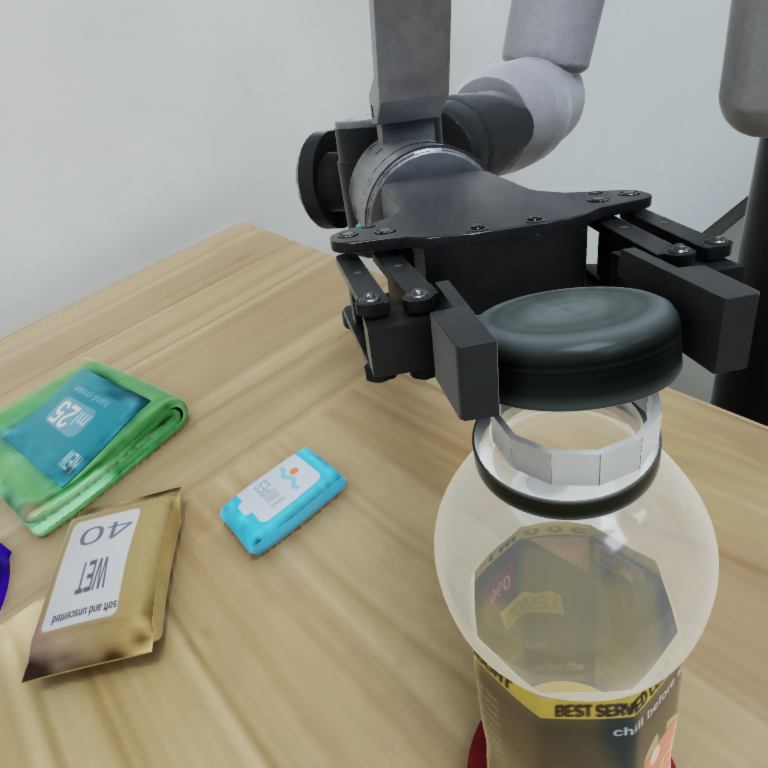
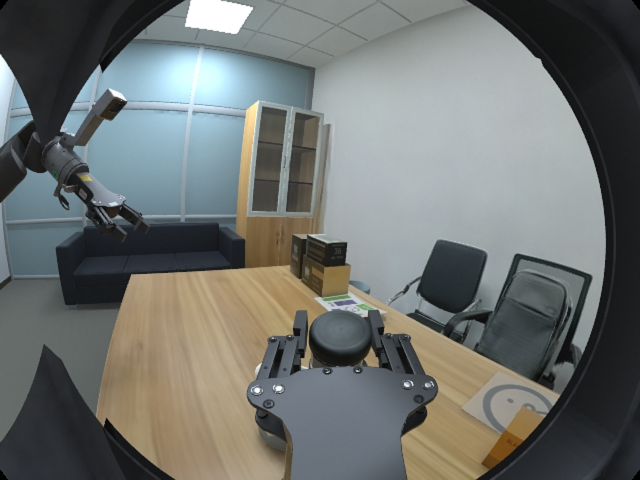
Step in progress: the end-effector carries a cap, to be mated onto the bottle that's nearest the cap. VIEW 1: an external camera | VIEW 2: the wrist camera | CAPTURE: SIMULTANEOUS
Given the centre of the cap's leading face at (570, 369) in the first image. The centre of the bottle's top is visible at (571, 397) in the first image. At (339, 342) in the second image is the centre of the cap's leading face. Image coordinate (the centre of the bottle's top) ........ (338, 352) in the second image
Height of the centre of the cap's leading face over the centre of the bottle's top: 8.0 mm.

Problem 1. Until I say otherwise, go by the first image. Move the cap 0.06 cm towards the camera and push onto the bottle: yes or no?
No. That move goes the wrong way. Swing the cap's tail end 4° right and 17° towards the camera, pivoting on its lower end. Move the cap 0.06 cm away from the camera. Then push it straight on.
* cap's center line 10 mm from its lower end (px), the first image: (567, 323)
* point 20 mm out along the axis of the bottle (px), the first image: (571, 319)
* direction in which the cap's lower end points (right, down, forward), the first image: [0.18, 0.92, 0.35]
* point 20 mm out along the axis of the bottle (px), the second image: (341, 327)
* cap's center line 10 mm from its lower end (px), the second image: (341, 332)
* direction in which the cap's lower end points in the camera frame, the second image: [-0.03, 0.88, 0.47]
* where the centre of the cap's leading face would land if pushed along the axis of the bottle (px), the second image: (338, 351)
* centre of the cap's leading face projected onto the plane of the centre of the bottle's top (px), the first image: (571, 398)

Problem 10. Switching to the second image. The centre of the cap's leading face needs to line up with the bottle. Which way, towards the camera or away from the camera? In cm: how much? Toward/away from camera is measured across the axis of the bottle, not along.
towards, 0.05 cm
